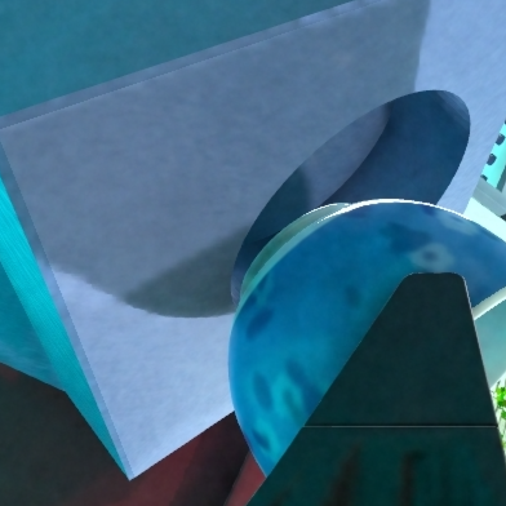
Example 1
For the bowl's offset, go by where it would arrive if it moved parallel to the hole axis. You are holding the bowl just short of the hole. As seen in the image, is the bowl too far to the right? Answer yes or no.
No

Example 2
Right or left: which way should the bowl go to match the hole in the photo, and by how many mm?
Right, 18.5 mm

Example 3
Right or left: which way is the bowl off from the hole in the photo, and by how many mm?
Left, 18.5 mm

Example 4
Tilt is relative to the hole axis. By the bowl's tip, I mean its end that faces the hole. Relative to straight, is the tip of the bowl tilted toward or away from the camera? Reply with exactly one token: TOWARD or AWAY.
AWAY

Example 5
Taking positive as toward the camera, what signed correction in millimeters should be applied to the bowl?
-7.7 mm
